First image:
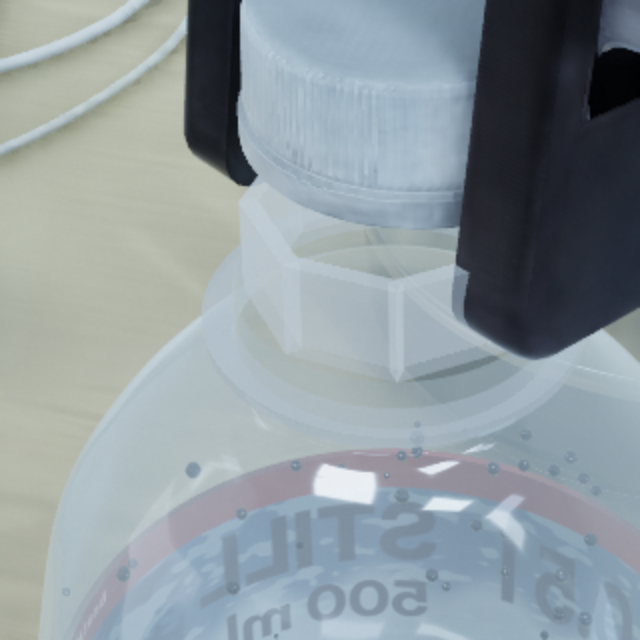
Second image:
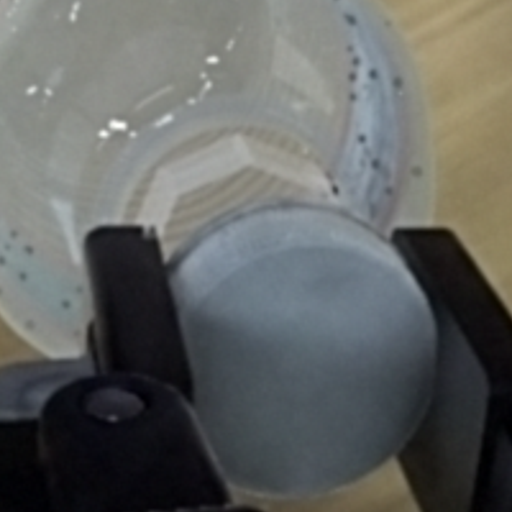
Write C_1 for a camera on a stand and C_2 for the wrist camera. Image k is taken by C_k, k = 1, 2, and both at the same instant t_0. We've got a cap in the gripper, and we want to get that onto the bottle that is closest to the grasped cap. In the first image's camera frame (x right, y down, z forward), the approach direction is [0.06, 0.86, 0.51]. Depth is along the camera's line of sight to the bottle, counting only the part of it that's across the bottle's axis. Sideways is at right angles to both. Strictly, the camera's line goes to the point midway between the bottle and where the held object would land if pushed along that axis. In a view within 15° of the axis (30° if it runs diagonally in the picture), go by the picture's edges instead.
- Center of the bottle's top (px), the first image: [390, 198]
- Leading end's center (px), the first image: [418, 125]
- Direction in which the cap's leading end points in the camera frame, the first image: [0.07, 0.86, 0.51]
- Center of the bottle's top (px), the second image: [248, 263]
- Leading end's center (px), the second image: [281, 331]
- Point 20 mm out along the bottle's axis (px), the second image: [282, 327]
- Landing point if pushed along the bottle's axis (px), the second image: [277, 325]
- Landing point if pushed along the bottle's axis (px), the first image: [418, 146]

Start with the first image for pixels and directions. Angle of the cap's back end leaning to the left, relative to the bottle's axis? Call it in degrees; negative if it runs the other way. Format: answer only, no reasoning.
+0.4

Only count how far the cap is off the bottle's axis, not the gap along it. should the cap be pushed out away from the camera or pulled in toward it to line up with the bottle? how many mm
pulled in toward the camera, 7.3 mm

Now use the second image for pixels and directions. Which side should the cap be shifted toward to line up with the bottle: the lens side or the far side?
the lens side
